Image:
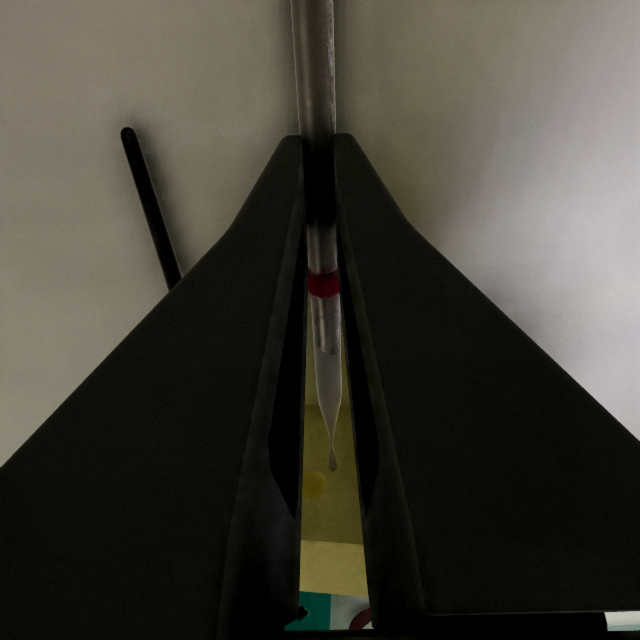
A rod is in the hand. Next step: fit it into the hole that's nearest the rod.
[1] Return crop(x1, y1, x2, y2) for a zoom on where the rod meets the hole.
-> crop(240, 400, 380, 540)
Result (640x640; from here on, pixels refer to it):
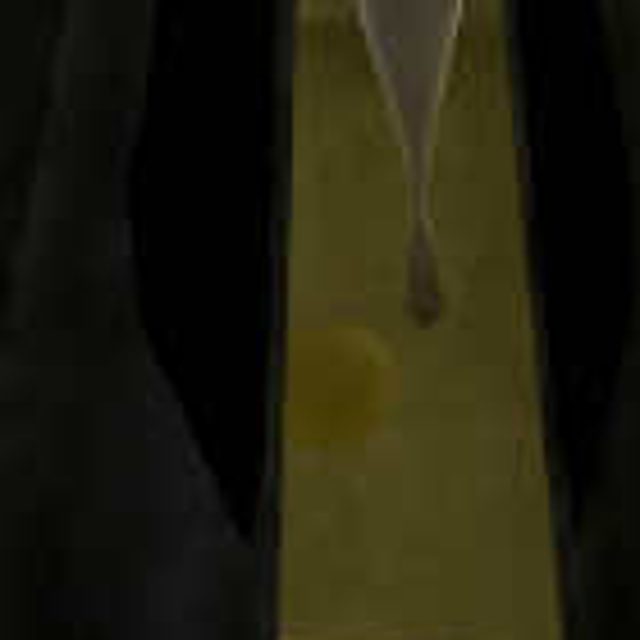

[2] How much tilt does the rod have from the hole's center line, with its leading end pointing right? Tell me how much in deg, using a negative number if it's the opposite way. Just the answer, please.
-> 0

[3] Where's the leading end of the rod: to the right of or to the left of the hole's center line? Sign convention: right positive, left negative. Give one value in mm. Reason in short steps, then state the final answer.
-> Leading end at x=424, y=325, hole at x=328, y=383
Gap along the axis ≈ 2.1 mm
Pushed straight in, it lands at x=425, y=340
Its miss has a component of 98.8 px right
Scale that way ≈ 15.24 px/mm
Offset = 98.8 / 15.24 = 6.5 mm
So: +6.5

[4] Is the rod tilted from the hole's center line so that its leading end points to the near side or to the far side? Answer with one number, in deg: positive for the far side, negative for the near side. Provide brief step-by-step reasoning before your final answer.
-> Leading end at x=424, y=325
20 mm back along its center line: x=415, y=131
If it were straight, that would be at x=420, y=165
The difference has a component of 34.9 px to the far side
At about 14.67 px/mm, that's 34.9 / 14.67 = 2.4 mm
Its tail end leans asin(2.4 / 20) = 7° that way, so its leading end points to the near side
So: -7

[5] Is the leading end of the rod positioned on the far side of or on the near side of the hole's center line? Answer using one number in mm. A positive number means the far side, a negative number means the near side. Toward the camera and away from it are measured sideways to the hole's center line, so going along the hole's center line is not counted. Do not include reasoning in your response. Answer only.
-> +2.6
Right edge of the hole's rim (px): x=398, y=379
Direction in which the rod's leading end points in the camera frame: [0.04, 0.77, 0.64]
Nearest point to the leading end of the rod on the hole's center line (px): x=327, y=368
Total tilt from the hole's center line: 7°
